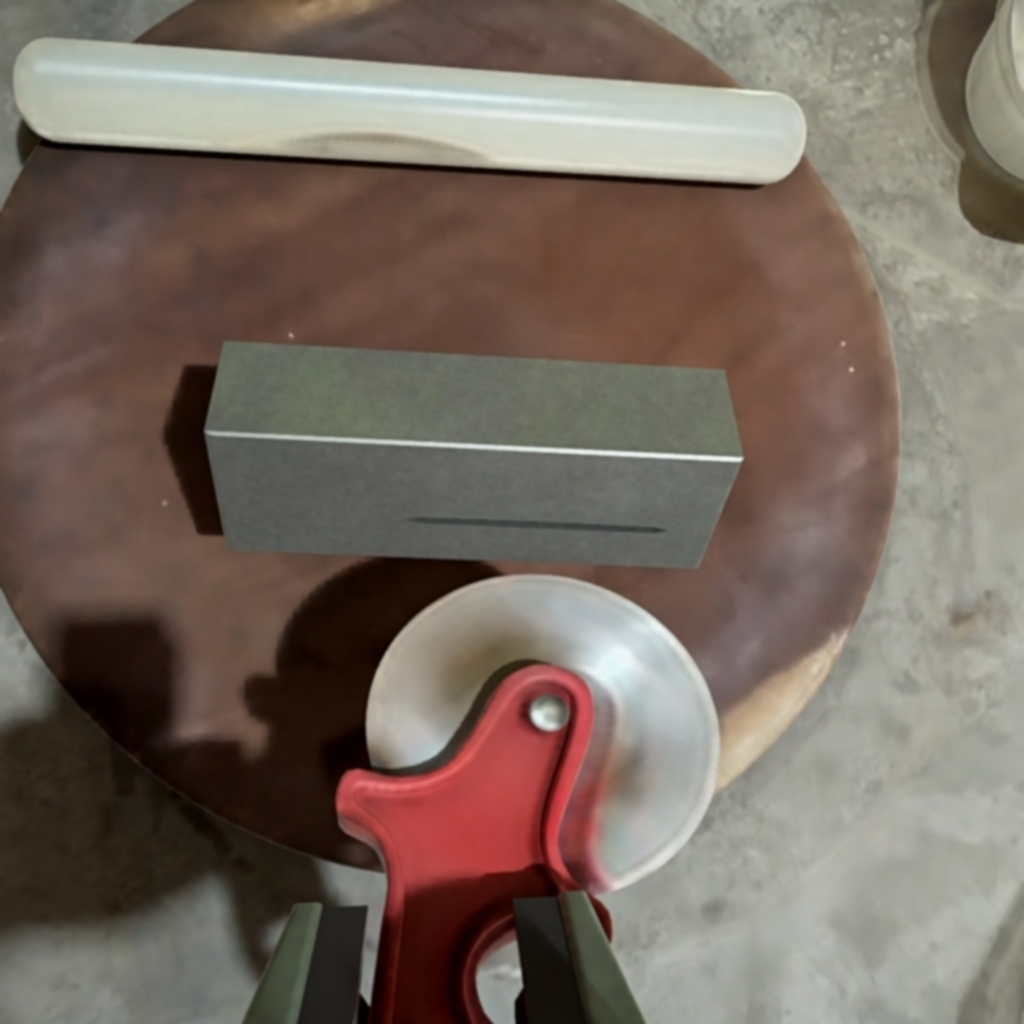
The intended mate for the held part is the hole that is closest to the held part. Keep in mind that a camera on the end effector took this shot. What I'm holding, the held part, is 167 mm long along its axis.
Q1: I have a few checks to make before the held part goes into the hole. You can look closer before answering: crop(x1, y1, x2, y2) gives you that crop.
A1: crop(290, 404, 910, 1024)
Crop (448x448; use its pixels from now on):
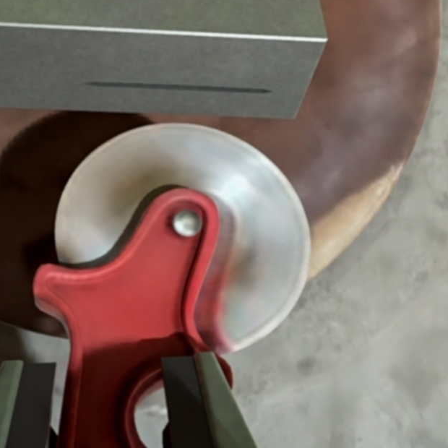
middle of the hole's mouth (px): [178, 87]
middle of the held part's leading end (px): [179, 123]
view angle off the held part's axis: 55°
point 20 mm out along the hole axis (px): [181, 140]
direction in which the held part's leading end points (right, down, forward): [-0.03, -0.78, 0.63]
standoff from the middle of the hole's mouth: 13.1 mm
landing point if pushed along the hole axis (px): [177, 89]
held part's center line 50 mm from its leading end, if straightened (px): [186, 278]
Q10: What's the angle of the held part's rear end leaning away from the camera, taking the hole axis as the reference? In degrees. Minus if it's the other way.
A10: 0
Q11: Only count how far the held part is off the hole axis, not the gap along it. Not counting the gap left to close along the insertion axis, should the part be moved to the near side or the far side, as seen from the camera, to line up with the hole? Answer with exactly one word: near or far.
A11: near
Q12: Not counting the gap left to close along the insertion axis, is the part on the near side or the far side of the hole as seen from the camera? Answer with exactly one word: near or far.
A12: far
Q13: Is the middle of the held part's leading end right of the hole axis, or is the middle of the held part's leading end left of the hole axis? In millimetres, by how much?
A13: left, 0.4 mm
